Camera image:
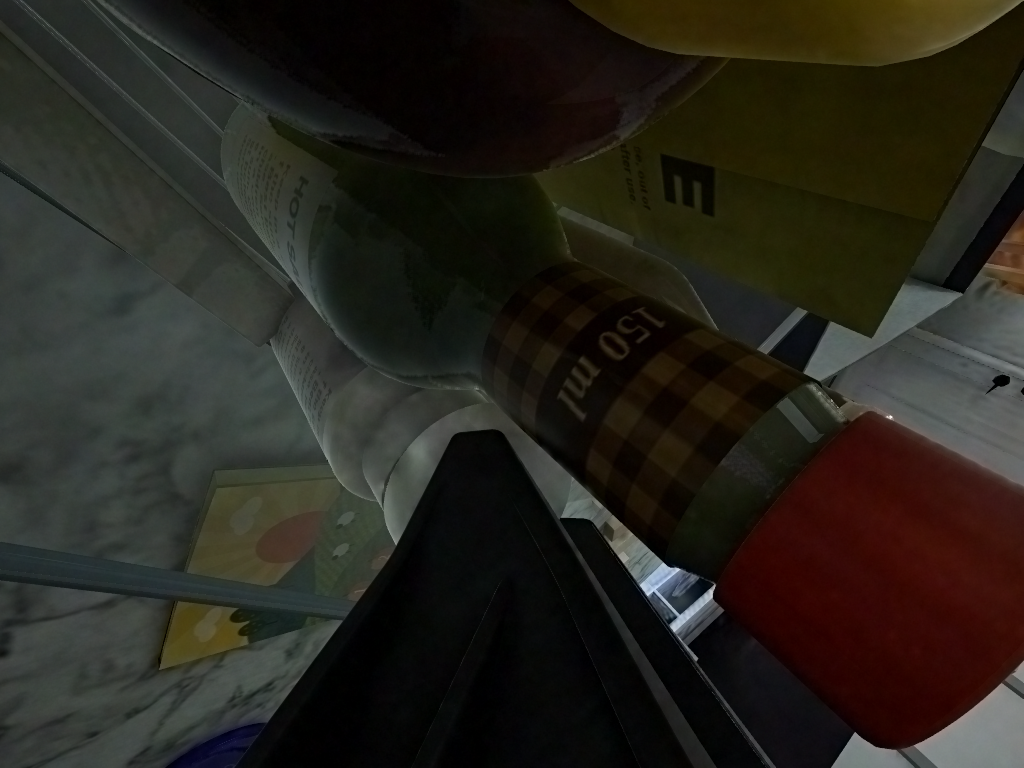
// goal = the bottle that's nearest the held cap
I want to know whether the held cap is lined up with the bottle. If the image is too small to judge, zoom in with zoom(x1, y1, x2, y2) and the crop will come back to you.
zoom(300, 330, 600, 630)
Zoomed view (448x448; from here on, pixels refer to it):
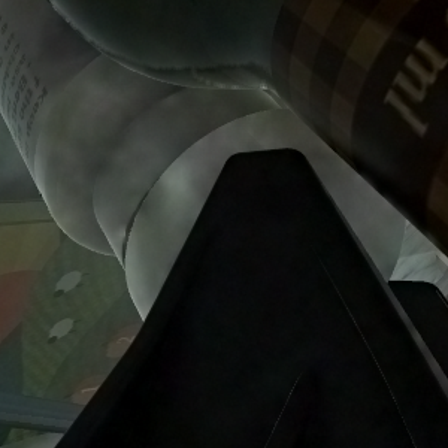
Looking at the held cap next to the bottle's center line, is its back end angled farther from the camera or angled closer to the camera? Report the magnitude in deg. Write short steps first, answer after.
If it were straight, the held cap would be seen about 56° from end-on
It's seen about 46° from end-on
Its back end leans 56 - 46 = 10° closer to the camera, so its leading end points farther from the camera
So: Closer, 10 degrees
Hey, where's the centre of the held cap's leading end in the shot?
(253, 226)
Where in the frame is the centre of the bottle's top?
(230, 214)
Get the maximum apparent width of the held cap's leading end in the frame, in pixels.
272 px
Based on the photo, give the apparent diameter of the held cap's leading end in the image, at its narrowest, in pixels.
182 px
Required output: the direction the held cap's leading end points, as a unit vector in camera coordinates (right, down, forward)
[-0.53, -0.40, 0.75]
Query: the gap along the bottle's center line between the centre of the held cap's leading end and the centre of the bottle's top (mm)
5.0 mm
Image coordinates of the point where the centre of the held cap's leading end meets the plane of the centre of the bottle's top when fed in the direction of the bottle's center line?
(239, 208)
